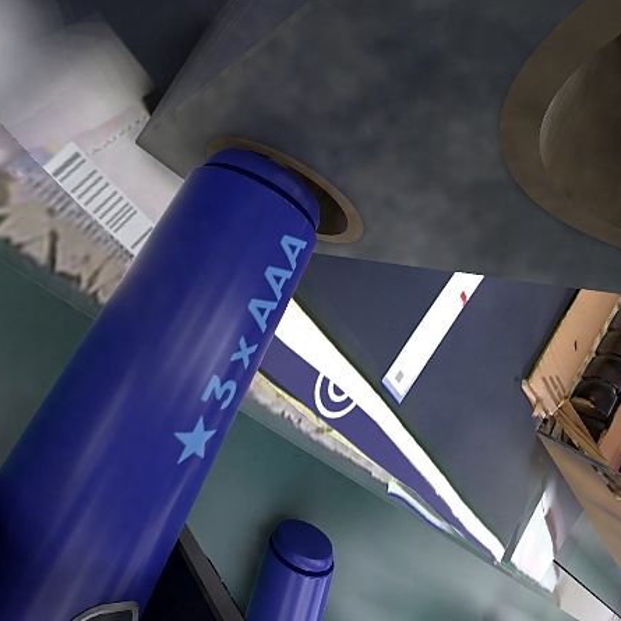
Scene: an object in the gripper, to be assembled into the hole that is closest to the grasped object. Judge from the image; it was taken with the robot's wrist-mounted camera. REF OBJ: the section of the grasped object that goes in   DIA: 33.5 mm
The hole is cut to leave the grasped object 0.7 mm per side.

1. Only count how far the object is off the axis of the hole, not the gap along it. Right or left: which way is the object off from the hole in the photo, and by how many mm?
Left, 4.4 mm
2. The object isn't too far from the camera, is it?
No, it isn't.
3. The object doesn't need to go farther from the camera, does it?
Yes, it does.
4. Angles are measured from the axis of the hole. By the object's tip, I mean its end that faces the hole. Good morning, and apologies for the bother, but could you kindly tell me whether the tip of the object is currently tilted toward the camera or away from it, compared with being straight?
Away
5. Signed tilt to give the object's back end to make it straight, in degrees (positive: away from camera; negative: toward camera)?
+4°
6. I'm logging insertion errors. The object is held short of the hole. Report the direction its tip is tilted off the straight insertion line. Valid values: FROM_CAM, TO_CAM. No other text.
FROM_CAM
